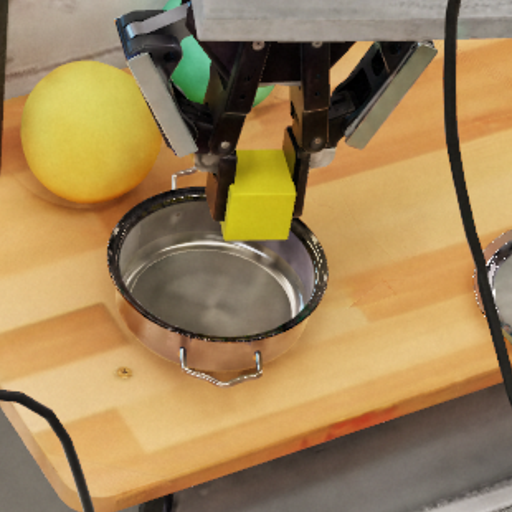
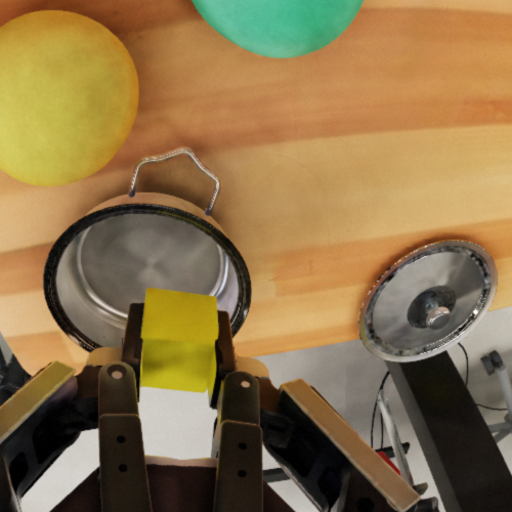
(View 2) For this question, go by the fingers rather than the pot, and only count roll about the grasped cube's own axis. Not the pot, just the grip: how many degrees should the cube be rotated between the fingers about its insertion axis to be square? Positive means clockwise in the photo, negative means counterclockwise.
-3.2°
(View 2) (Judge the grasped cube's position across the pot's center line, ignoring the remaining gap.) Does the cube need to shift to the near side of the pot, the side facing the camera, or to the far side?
far
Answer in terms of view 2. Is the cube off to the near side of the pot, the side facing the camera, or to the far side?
near
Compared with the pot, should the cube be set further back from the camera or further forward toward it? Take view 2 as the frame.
Further back
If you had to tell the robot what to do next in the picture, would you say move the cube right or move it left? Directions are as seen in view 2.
I'd say move it left.
